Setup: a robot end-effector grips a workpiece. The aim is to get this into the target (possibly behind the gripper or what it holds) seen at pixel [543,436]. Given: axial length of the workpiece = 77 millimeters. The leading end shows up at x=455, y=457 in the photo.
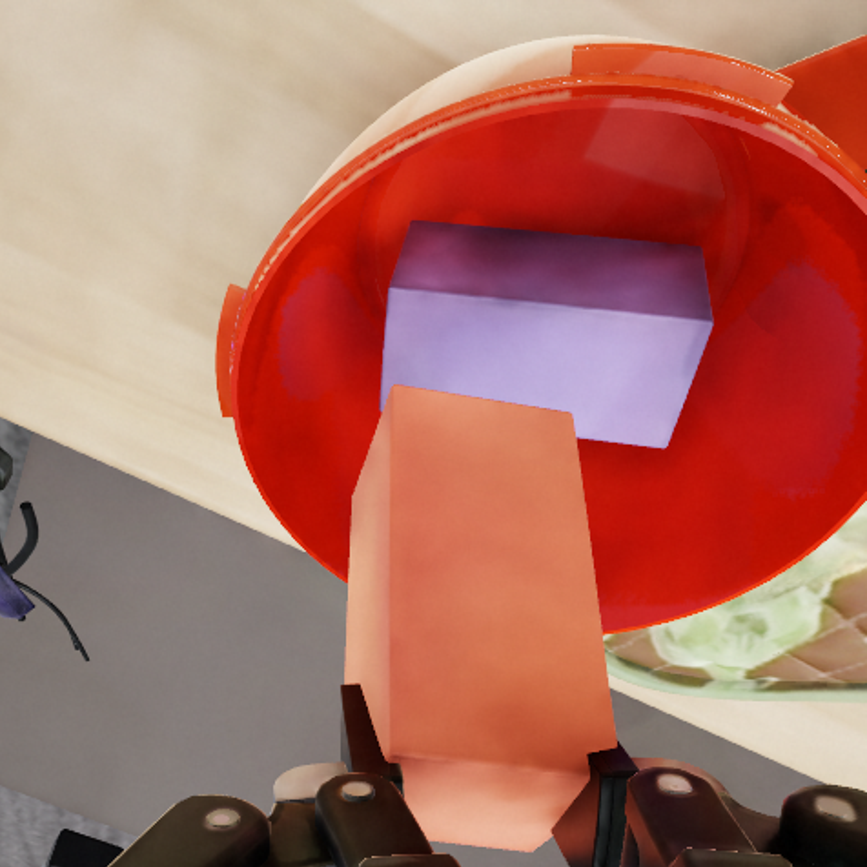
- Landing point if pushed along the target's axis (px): x=457, y=433
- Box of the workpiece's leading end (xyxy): [351, 381, 574, 521]
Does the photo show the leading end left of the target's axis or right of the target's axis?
Left
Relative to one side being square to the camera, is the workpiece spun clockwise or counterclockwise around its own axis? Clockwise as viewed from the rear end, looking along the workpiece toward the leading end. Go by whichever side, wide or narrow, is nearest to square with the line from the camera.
Clockwise
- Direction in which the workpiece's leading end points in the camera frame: [0.07, -0.83, 0.55]
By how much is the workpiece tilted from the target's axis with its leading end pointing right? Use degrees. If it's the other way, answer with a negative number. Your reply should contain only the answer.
-6
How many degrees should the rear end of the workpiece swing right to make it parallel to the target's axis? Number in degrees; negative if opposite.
-6
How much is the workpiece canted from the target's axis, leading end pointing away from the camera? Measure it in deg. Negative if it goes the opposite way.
-8
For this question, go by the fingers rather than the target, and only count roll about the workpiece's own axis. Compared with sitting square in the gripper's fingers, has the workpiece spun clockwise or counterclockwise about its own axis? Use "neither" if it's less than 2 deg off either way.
Clockwise
